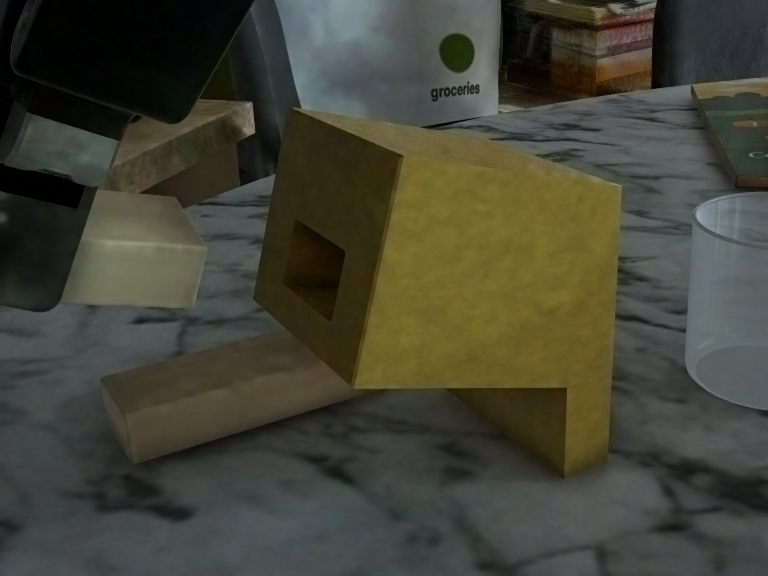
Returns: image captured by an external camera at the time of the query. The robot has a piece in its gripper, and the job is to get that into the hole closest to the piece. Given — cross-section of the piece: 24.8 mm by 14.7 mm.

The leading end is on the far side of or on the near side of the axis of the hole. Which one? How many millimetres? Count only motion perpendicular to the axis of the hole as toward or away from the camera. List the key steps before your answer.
Leading end at x=185, y=251, hole at x=312, y=268
Gap along the axis ≈ 25.5 mm
Pushed straight in, it lands at x=292, y=258
Its miss has a component of 20.6 px to the far side
Scale that way ≈ 2.0 px/mm
Offset = 20.6 / 2.0 = 10.3 mm
Answer: far side, 10.3 mm
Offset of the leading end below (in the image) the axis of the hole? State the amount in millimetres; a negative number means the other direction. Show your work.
Leading end at x=185, y=251, hole at x=312, y=268
Gap along the axis ≈ 25.5 mm
Pushed straight in, it lands at x=292, y=258
Its miss has a component of 8.6 px toward the top of the picture
Scale that way ≈ 4.48 px/mm
Offset = 8.6 / 4.48 = 1.9 mm
Answer: -1.9
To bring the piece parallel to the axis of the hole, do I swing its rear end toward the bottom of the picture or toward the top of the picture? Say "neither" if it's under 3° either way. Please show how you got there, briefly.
Leading end at x=185, y=251
20 mm back along its center line: x=91, y=245
If it were straight, that would be at x=91, y=244
The difference has a component of 0.7 px toward the bottom of the picture
At about 4.9 px/mm, that's 0.7 / 4.9 = 0.1 mm
Its rear end leans asin(0.1 / 20) = 0° that way
Answer: neither
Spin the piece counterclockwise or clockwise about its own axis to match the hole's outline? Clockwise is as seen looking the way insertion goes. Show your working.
Across its leading end, its midline runs from x=178, y=280 to x=192, y=220
Matched to the hole, that would run from x=180, y=283 to x=190, y=218
So it's rolled about 11° clockwise
Answer: counterclockwise
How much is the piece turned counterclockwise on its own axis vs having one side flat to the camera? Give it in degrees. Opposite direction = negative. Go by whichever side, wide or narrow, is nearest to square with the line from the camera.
-27
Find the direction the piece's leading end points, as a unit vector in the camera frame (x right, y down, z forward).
[0.86, 0.04, 0.51]
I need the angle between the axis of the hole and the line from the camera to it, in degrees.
63°
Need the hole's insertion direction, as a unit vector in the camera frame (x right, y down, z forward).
[0.85, 0.05, 0.52]
